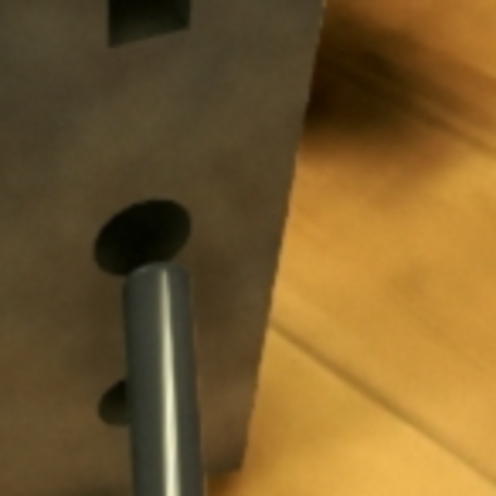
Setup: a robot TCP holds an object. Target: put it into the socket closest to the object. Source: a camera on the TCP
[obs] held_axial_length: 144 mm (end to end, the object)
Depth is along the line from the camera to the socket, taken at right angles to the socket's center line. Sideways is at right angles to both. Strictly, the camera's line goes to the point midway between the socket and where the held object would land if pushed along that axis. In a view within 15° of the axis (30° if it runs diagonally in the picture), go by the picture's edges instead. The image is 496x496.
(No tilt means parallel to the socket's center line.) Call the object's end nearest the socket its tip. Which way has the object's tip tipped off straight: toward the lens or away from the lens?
Toward the lens, by 9°.
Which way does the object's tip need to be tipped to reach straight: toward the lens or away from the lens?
Away from the lens, by 9°.
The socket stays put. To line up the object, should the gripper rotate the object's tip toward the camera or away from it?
Rotate the tip 9° away from the camera.
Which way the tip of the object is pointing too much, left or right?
It points too much to the right.
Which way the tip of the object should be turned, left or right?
It should be turned to the left.
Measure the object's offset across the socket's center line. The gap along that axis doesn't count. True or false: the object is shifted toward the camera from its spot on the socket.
True
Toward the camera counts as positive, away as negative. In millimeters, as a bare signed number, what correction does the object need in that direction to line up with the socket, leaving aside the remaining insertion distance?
-4
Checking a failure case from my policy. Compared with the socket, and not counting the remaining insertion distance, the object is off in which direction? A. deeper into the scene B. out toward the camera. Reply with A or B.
B
